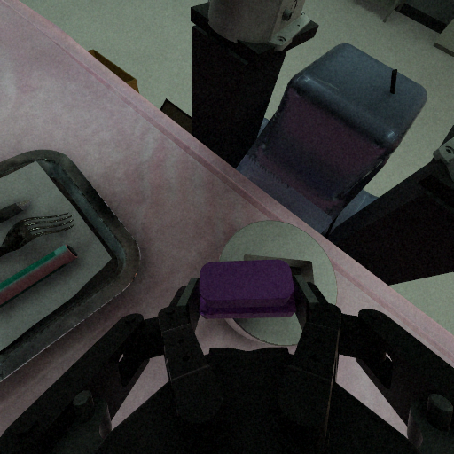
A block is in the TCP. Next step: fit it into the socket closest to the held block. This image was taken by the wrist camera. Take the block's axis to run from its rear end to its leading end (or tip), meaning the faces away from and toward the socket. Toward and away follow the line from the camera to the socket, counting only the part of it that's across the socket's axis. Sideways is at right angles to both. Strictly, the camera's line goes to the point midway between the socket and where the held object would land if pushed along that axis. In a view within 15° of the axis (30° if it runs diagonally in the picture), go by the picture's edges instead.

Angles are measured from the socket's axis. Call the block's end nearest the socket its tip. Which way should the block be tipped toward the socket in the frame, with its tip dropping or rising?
rising
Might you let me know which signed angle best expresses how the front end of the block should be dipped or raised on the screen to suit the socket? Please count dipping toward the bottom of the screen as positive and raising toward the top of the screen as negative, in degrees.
-13.2°
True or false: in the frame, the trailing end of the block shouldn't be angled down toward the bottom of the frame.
False
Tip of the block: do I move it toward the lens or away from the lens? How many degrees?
Toward the lens, 8.5°
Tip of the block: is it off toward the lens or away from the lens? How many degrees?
Away from the lens, 8.5°
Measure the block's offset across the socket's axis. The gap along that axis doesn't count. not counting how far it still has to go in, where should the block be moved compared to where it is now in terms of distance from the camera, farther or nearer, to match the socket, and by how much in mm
farther, 39 mm
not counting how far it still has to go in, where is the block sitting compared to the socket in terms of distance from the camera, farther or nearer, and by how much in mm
nearer, 39 mm
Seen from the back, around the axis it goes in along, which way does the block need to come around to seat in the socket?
Clockwise
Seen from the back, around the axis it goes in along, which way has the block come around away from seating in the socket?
Counterclockwise
